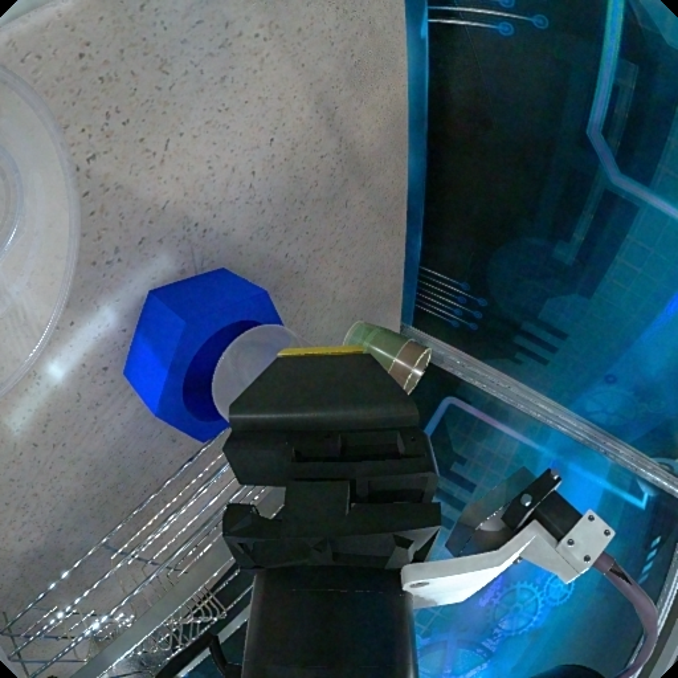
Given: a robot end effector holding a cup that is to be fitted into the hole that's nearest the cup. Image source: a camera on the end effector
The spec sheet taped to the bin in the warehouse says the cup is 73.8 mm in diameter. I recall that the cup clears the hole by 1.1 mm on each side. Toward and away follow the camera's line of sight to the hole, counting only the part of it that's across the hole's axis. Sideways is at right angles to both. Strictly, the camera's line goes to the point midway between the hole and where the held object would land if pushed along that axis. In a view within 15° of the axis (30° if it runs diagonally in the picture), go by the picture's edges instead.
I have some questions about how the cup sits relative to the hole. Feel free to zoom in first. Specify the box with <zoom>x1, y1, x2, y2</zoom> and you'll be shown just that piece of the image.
<zoom>130, 230, 360, 460</zoom>
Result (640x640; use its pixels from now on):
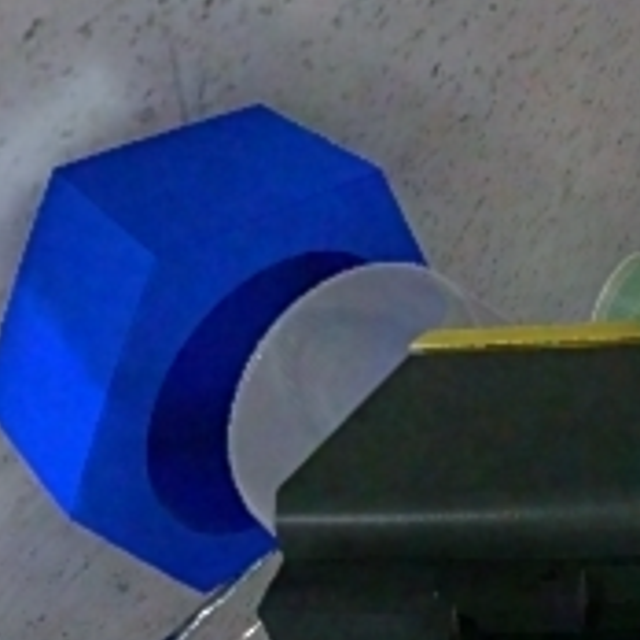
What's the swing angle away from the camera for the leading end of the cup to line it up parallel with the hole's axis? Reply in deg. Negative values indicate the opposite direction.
-15
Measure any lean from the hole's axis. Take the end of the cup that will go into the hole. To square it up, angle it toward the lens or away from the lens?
Toward the lens
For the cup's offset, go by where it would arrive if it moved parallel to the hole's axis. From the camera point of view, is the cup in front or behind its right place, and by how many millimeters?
Behind, 13 mm
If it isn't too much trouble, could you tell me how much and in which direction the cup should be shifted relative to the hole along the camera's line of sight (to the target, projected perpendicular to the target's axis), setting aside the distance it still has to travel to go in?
13 mm toward the camera
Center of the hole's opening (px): (282, 400)
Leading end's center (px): (367, 410)
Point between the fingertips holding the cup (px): (560, 499)
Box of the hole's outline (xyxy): [146, 251, 398, 534]
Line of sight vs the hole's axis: 53°
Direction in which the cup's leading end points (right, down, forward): [-0.70, -0.33, 0.63]
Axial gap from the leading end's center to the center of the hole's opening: 12 mm
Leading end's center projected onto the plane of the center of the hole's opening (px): (334, 385)
